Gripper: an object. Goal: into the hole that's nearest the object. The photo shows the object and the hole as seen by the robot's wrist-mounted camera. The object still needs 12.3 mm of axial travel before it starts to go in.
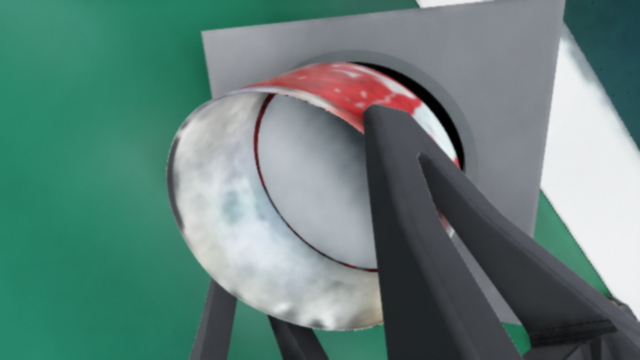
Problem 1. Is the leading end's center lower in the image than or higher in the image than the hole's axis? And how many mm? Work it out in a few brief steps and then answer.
Leading end at [344, 177], hole at [351, 171]
Gap along the axis ≈ 12.3 mm
Pushed straight in, it lands at [352, 167]
Its miss has a component of 4.2 px up in the image
Scale that way ≈ 2.36 px/mm
Offset = 4.2 / 2.36 = 1.8 mm
Final answer: higher, 1.8 mm

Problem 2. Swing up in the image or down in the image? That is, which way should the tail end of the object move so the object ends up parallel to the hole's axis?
up

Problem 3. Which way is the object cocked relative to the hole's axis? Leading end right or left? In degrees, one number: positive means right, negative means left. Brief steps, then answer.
Leading end at [344, 177]
30 mm back along its center line: [298, 217]
If it were straight, that would be at [318, 209]
The difference has a component of 21.4 px left
At about 3.12 px/mm, that's 21.4 / 3.12 = 6.9 mm
Its tail end leans asin(6.9 / 30) = 13° that way, so its leading end points right
Final answer: 13

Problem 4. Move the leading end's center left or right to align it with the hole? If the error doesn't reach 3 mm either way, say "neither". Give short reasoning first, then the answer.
Leading end at [344, 177], hole at [351, 171]
Gap along the axis ≈ 12.3 mm
Pushed straight in, it lands at [352, 167]
Its miss has a component of 0.2 px right
Scale that way ≈ 2.44 px/mm
Offset = 0.2 / 2.44 = 0.1 mm
Final answer: neither
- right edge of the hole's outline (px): [465, 183]
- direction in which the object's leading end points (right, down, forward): [0.52, -0.42, 0.74]
